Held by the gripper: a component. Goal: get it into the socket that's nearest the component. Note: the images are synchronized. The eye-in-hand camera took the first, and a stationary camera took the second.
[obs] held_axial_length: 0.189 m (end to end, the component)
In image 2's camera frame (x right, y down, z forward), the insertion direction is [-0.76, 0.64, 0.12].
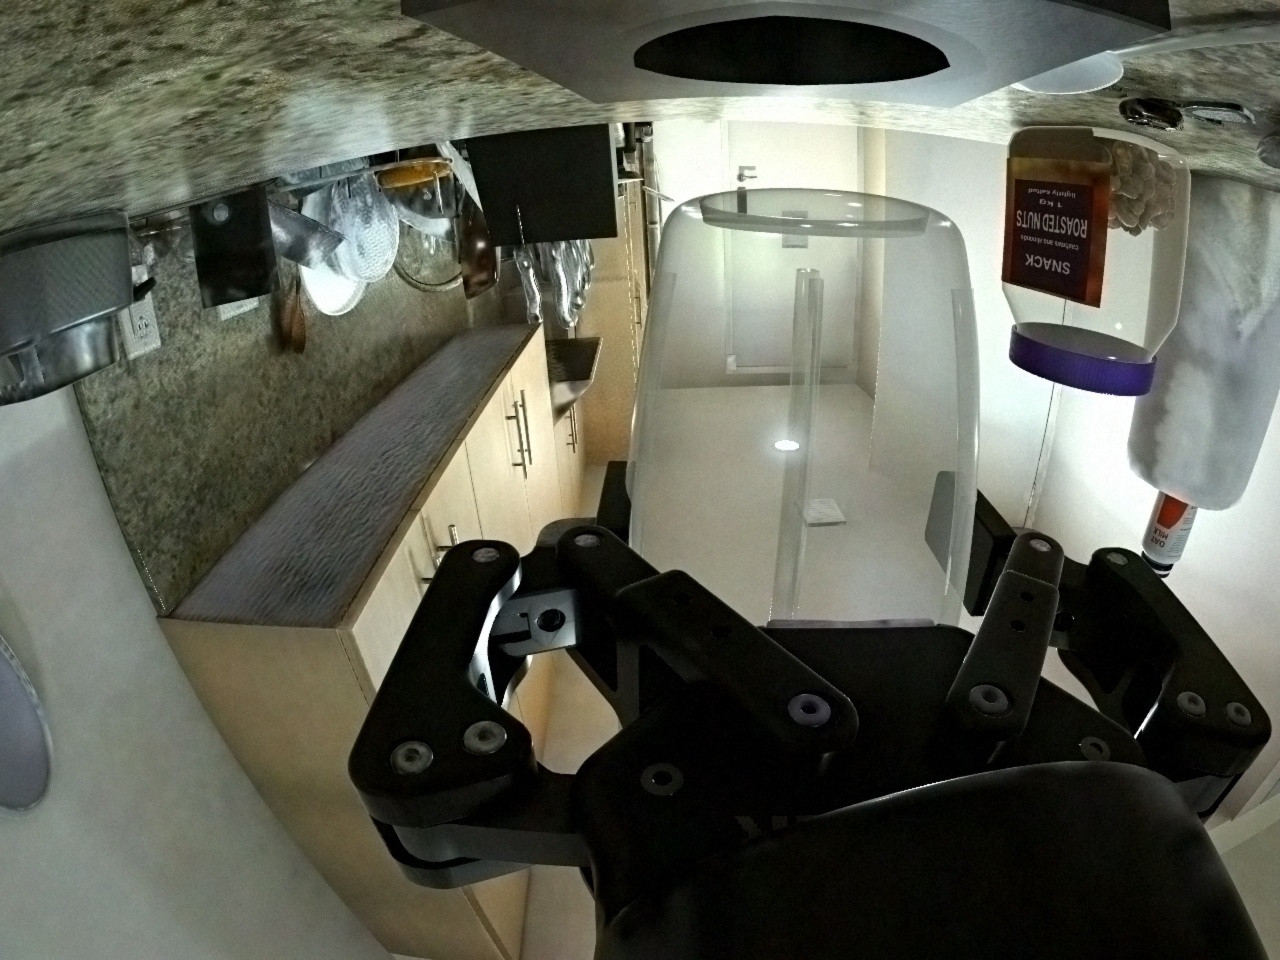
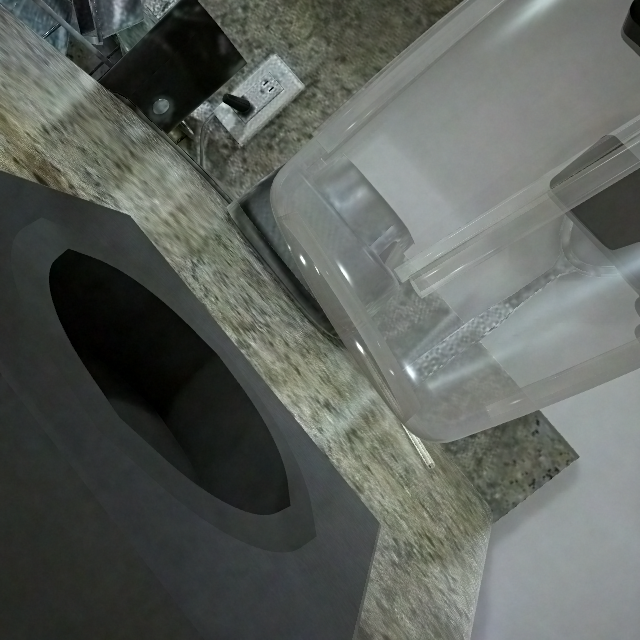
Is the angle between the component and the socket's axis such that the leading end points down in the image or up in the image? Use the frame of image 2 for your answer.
Up

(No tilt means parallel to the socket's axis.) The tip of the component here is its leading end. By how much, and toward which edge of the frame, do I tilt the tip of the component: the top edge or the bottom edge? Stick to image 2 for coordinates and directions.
9° toward the bottom edge

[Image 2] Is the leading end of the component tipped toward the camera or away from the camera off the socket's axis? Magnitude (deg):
0 deg

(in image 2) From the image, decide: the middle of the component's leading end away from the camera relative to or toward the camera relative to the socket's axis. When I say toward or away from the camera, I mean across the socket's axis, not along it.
Toward

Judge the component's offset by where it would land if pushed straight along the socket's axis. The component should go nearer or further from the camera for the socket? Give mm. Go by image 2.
Further, 5.4 mm.
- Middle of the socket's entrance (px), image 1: [790, 58]
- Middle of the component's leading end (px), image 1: [814, 206]
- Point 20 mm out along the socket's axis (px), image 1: [793, 135]
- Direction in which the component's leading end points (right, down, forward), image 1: [0.00, -0.95, -0.30]
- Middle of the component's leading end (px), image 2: [341, 319]
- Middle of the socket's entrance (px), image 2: [180, 377]
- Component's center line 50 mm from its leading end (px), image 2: [542, 194]
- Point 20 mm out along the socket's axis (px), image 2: [244, 322]
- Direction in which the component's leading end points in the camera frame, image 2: [-0.84, 0.52, 0.11]
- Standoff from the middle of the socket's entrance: 37.9 mm
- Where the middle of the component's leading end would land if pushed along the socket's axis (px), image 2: [212, 427]
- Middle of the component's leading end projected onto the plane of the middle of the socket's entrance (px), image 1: [810, 46]

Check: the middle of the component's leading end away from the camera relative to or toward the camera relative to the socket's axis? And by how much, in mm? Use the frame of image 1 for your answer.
Toward, 13.7 mm

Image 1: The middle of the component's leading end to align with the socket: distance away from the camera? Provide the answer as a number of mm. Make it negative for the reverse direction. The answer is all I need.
13.7
